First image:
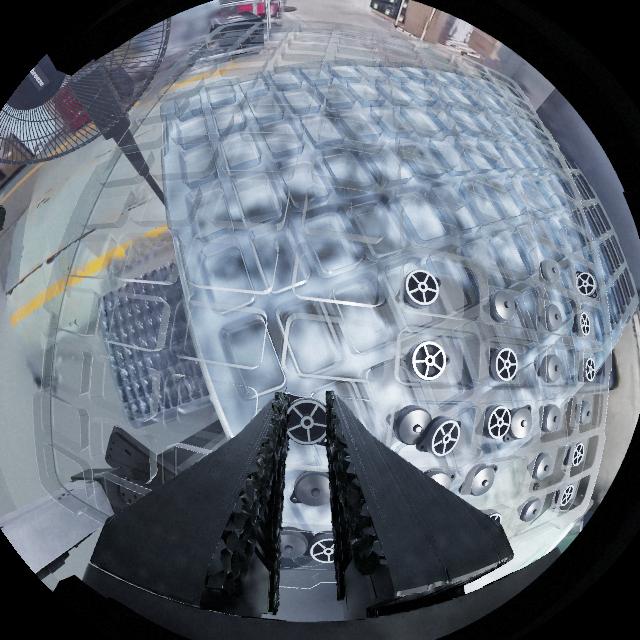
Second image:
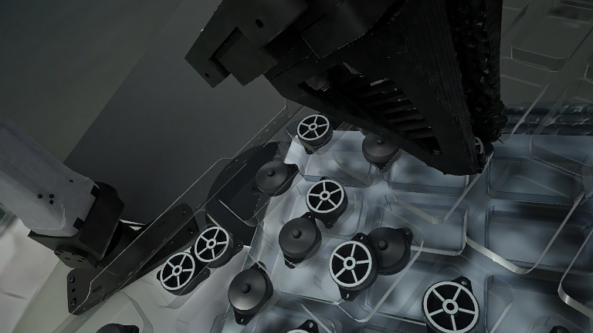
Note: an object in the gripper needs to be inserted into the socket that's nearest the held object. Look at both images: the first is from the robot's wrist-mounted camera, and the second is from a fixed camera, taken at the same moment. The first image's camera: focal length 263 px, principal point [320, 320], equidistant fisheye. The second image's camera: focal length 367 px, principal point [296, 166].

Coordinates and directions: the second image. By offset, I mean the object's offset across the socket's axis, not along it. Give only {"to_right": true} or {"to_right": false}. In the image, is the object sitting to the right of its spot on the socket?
{"to_right": true}
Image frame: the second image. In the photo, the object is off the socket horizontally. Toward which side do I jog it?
The left side
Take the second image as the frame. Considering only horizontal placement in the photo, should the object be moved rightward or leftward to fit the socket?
It should be moved leftward.
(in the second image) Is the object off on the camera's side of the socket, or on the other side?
the other side
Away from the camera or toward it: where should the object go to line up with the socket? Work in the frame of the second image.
Toward it
